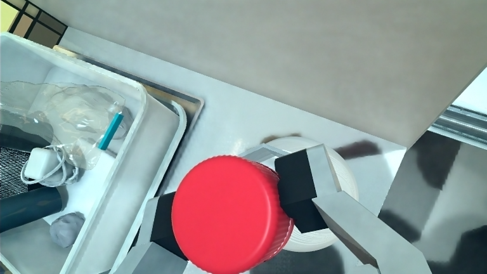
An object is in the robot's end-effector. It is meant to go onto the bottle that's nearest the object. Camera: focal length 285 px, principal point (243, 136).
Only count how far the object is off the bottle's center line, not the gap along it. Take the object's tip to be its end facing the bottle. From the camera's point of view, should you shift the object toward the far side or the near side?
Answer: The near side

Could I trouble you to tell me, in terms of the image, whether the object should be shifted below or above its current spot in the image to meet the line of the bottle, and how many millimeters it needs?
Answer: Above, 10.4 mm

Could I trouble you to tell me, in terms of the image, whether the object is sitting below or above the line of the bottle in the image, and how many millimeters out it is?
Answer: Below, 10.4 mm

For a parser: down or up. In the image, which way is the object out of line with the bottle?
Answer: down
